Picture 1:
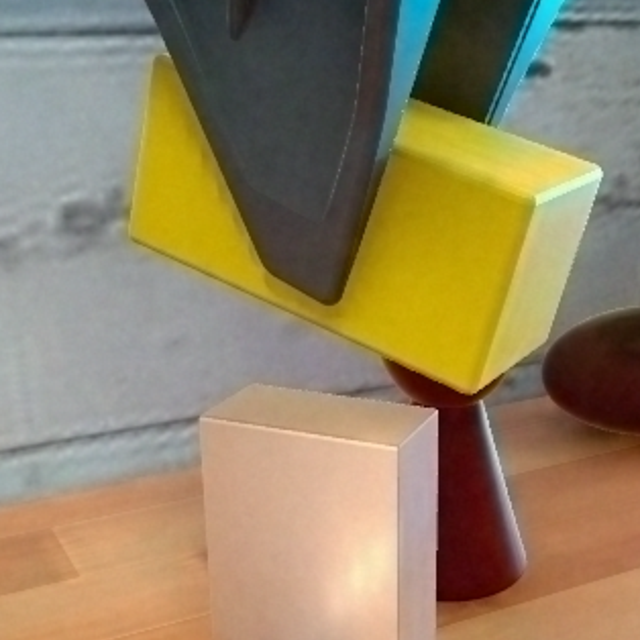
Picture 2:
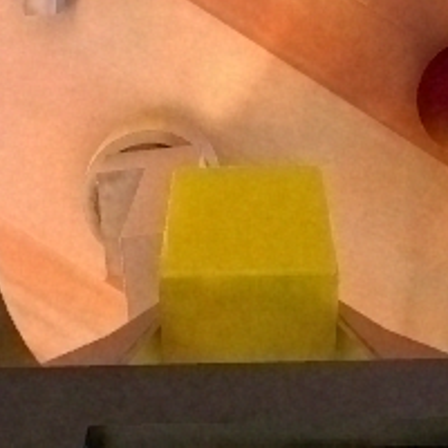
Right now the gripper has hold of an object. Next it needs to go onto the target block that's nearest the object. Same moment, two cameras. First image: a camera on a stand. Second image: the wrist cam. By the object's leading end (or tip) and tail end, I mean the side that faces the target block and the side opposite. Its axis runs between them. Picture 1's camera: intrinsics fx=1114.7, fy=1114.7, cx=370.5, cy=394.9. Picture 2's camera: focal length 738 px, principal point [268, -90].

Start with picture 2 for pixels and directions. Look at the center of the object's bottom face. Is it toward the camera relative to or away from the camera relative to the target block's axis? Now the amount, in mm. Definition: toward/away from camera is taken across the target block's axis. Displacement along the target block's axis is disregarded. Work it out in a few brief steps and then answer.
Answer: Picture 2: leading end at [248, 288], target block at [158, 298]
Picture 1: leading end at [337, 292], target block at [317, 412]
Let g be the gap along the axis, d the offset away from picture 2's camera, and s the offset to the right in picture 2
s ≈ 18.7 mm
In picture 2 it looks -4.9 mm out along the axis: 0.49 g + 0.87 d - 0.09 s = -4.9
In picture 1 it looks 18.0 mm out along the axis: 0.94 g - 0.21 d + 0.27 s = 18.0
Solving: g = 11.5 mm, d = -10.2 mm
So: 10.2 mm toward

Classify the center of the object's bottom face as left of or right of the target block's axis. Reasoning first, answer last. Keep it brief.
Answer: Leading end at [248, 288], target block at [158, 298]
Gap along the axis ≈ 11.5 mm
Pushed straight on, it lands at [248, 260]
Its miss has a component of 84.7 px right
Scale that way ≈ 4.53 px/mm
Offset = 84.7 / 4.53 = 18.7 mm
So: Right

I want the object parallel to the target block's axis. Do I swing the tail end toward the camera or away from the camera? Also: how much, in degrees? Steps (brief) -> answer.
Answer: If it were straight, the object would be seen about 28° from end-on
It's seen about 44° from end-on
Its tail end leans 44 - 28 = 16° away from the camera, so its leading end points toward the camera
So: 16° toward

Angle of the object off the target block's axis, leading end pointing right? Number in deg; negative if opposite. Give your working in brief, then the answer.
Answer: Leading end at [248, 288]
10 mm back along its center line: [248, 328]
If it were straight, that would be at [248, 315]
The difference has a component of 1.5 px right
At about 5.19 px/mm, that's 1.5 / 5.19 = 0.3 mm
Its tail end leans asin(0.3 / 10) = 2° that way, so its leading end points left
So: -2

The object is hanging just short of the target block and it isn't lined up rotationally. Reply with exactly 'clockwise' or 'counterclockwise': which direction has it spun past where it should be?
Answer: clockwise

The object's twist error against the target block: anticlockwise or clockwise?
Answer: The twist error is clockwise.

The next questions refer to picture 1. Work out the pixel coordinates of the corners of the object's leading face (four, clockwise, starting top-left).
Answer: [122, 240], [234, 209], [547, 343], [471, 400]

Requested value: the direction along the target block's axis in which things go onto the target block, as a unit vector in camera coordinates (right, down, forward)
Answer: [0.01, 0.94, 0.33]

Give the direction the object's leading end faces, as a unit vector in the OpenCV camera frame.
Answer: [-0.23, 0.87, 0.44]

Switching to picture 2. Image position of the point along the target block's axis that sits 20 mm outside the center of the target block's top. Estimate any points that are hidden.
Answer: [146, 355]

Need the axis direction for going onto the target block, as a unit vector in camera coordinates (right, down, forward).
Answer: [-0.03, -0.02, 1.00]

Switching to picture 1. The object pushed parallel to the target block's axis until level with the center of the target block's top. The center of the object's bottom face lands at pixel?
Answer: [338, 364]
